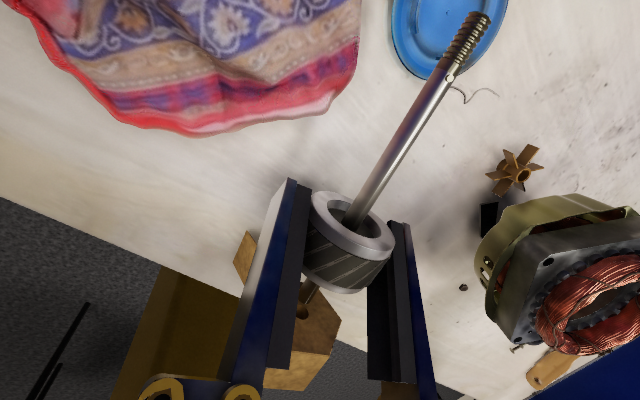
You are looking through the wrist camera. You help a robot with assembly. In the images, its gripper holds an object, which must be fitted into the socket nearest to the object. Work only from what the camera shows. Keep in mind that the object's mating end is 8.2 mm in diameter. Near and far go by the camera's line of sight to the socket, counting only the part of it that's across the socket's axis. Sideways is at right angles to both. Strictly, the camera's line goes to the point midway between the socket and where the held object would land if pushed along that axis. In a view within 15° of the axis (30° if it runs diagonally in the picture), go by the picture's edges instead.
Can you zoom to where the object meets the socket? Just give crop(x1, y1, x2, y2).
crop(250, 260, 350, 360)
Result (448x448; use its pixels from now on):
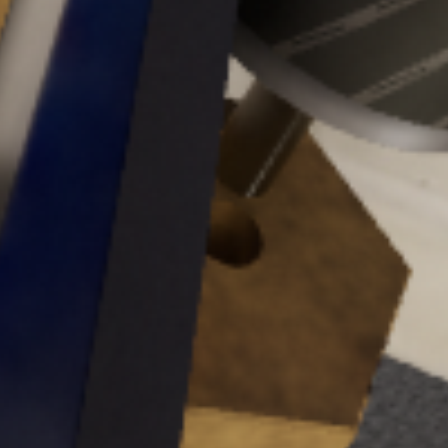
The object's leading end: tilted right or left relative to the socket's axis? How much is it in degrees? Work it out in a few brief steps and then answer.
Leading end at (238, 171)
20 mm back along its center line: (314, 51)
If it were straight, that would be at (313, 51)
The difference has a component of 0.7 px right
At about 9.08 px/mm, that's 0.7 / 9.08 = 0.1 mm
Its back end leans asin(0.1 / 20) = 0° that way
So: 0 degrees
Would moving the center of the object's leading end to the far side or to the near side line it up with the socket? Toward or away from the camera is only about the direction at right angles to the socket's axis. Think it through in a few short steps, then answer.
Leading end at (238, 171), socket at (227, 232)
Gap along the axis ≈ 2.9 mm
Pushed straight in, it lands at (228, 188)
Its miss has a component of 37.1 px to the far side
Scale that way ≈ 6.28 px/mm
Offset = 37.1 / 6.28 = 5.9 mm
So: near side
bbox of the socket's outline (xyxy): [191, 199, 262, 267]
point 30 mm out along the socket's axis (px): (346, 45)
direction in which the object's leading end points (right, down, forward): [-0.45, 0.81, 0.38]
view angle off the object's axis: 49 degrees
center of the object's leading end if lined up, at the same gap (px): (237, 215)
